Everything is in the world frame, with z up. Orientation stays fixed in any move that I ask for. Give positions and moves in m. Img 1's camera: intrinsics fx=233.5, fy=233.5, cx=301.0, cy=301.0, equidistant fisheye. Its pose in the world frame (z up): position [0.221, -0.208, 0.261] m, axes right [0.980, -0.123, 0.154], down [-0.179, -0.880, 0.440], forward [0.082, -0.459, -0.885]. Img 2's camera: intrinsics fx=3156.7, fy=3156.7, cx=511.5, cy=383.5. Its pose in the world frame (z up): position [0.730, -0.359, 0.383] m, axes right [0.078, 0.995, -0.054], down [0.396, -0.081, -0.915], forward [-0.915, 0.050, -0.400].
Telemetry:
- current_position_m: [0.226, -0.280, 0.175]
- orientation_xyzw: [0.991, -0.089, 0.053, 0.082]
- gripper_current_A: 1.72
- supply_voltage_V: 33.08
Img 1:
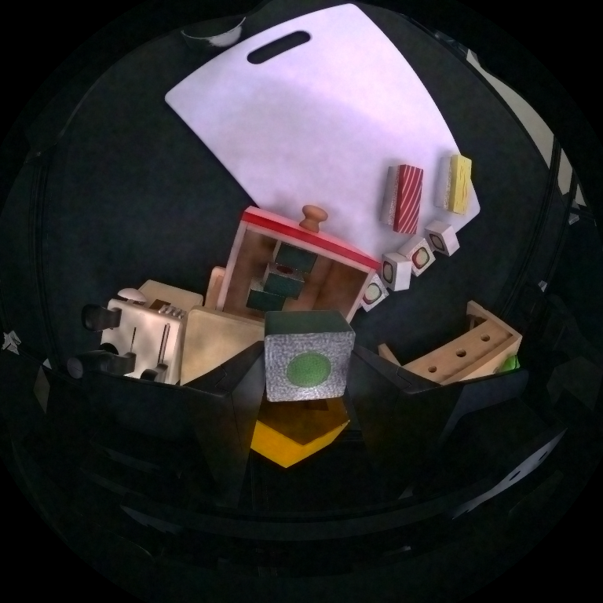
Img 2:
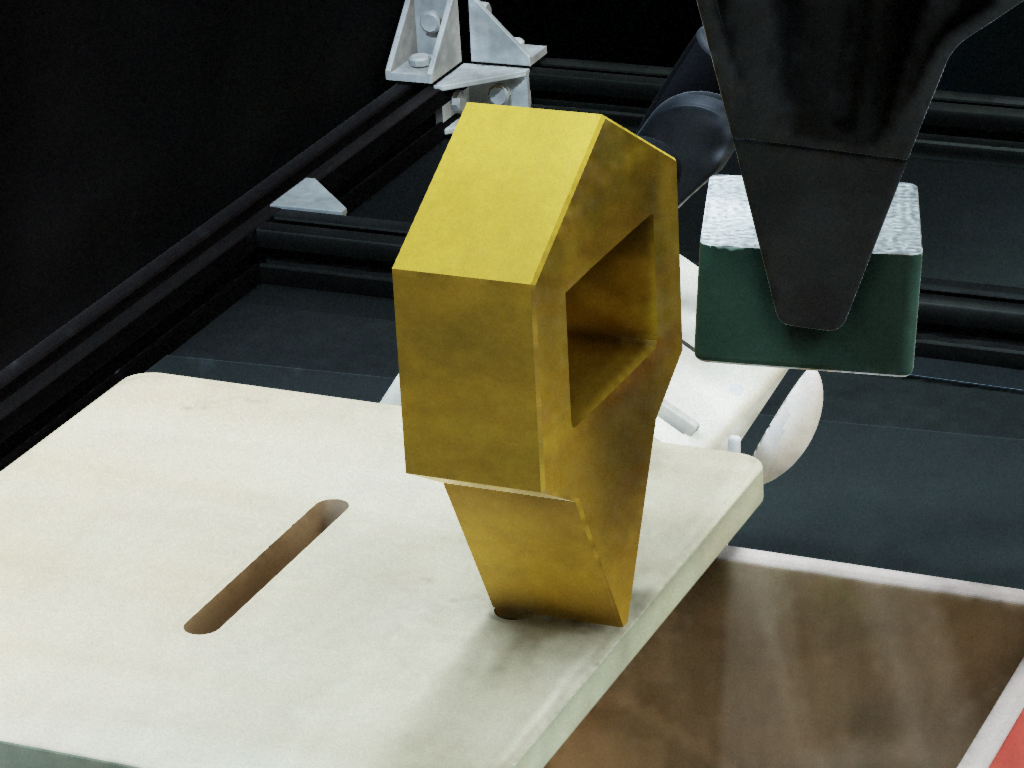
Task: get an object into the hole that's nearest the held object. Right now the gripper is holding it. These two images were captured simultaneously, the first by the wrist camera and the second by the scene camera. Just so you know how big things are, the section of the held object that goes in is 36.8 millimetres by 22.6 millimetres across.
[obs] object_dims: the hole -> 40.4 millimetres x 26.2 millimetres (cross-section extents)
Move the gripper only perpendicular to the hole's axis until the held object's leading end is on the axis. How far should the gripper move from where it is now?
[0.002, -0.001, -0.011]
